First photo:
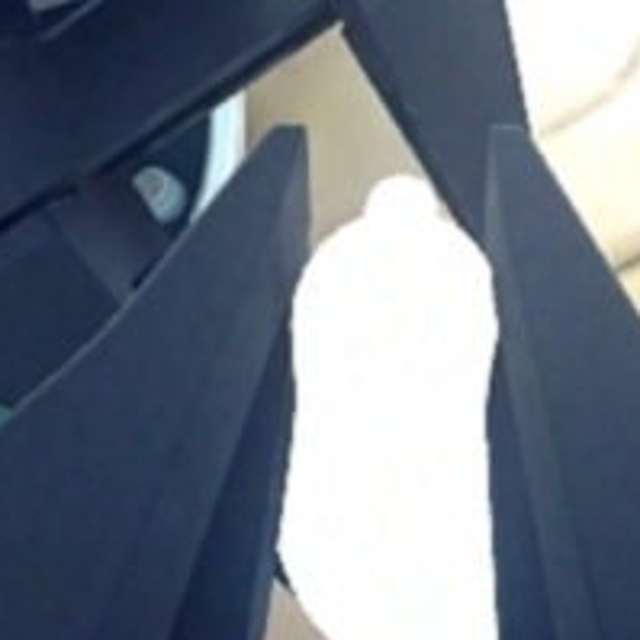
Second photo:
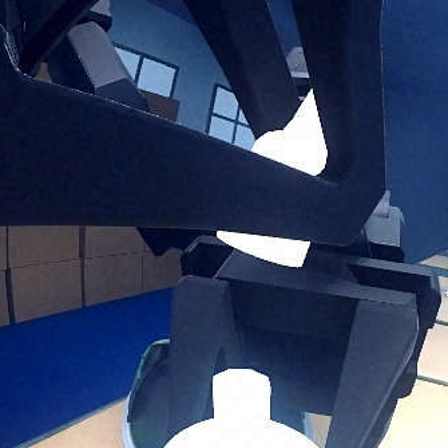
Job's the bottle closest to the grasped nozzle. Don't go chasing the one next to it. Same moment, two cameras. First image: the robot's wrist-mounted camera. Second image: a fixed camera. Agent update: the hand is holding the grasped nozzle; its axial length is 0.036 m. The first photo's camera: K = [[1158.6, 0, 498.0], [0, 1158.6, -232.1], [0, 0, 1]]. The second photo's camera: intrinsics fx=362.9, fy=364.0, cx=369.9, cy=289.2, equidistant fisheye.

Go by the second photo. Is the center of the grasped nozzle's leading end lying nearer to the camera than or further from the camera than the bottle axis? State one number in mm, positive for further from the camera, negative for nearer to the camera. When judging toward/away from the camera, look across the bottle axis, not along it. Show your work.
Leading end at (259, 249), bottle at (241, 381)
Gap along the axis ≈ 28.7 mm
Pushed straight on, it lands at (251, 388)
Its miss has a component of 5.7 px nearer to the camera
Scale that way ≈ 2.28 px/mm
Offset = 5.7 / 2.28 = 2.5 mm
Answer: -2.5
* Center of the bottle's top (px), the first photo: (410, 434)
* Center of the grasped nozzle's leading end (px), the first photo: (392, 391)
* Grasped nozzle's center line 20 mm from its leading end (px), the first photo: (390, 295)
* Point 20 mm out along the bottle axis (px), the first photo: (375, 409)
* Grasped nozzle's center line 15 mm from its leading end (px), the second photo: (289, 173)
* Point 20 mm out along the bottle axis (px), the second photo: (245, 291)
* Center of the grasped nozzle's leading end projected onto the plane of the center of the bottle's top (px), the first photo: (439, 431)
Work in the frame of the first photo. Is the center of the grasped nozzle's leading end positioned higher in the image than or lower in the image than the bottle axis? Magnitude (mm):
Higher, 0.3 mm
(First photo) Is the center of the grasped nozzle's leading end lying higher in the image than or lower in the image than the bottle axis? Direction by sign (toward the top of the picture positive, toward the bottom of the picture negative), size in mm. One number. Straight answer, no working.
0.3
